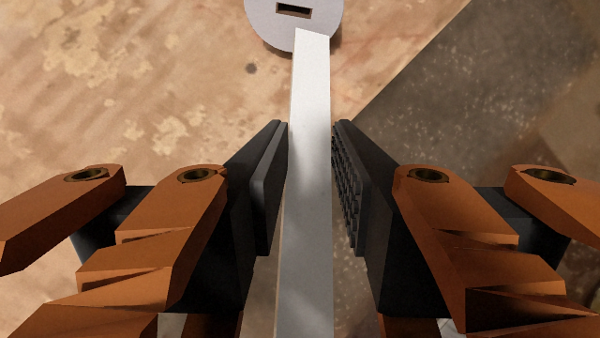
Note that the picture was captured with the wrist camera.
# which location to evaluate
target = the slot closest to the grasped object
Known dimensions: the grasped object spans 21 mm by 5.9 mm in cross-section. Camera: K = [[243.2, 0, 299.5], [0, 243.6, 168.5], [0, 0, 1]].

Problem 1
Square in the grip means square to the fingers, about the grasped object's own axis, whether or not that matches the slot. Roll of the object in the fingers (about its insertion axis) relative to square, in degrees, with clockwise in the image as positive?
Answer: 16°
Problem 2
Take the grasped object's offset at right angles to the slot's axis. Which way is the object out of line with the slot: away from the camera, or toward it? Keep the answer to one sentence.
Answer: It is out of line toward the camera.
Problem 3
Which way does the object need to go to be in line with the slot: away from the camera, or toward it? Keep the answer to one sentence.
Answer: It needs to go away from the camera.
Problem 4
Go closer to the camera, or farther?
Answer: Farther.
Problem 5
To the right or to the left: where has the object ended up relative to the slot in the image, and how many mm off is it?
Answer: To the right, 12.2 mm
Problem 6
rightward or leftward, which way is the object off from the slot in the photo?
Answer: rightward
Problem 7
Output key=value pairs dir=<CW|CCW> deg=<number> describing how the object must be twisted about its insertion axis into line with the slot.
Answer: dir=CCW deg=5
